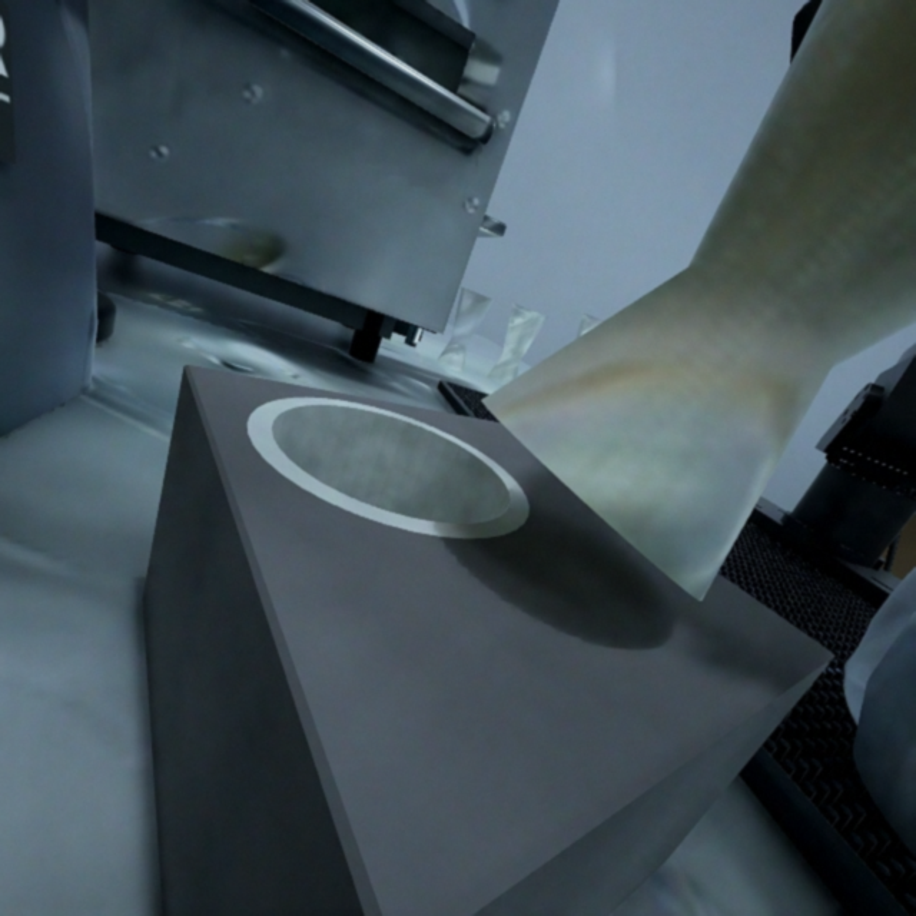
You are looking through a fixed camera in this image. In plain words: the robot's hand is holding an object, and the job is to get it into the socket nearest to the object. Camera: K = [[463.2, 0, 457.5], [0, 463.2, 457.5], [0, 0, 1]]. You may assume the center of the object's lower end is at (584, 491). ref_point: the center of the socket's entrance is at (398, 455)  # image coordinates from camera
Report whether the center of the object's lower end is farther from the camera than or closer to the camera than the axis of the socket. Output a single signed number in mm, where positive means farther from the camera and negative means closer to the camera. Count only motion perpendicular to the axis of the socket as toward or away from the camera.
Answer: -13
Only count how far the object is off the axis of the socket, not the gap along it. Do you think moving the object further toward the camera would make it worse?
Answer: Yes
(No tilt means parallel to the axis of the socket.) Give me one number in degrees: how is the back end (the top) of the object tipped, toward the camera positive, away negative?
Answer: -10°
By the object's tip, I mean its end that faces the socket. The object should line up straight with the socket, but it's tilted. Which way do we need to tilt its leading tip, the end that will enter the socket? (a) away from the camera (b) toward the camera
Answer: a
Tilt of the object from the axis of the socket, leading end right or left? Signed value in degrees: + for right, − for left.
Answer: -19
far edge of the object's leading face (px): (563, 467)
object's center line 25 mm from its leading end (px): (701, 371)
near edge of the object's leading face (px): (622, 536)
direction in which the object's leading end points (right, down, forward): [-0.66, 0.73, 0.17]
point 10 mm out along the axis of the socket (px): (415, 409)
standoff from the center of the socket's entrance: 12 mm
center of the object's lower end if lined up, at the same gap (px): (418, 400)
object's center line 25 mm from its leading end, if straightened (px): (662, 341)
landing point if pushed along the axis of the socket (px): (552, 552)
